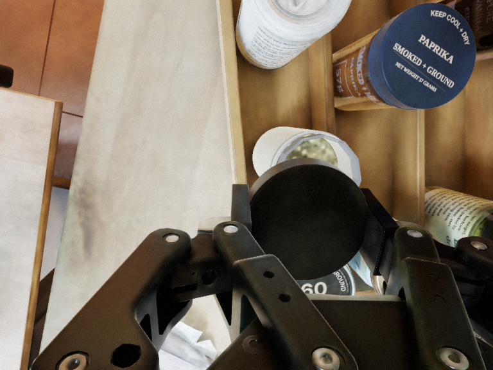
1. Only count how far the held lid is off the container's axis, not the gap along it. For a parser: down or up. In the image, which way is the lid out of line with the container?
down
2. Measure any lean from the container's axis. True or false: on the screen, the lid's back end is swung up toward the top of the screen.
False
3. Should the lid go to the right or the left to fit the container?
It should go to the right.
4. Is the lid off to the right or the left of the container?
It's off to the left.
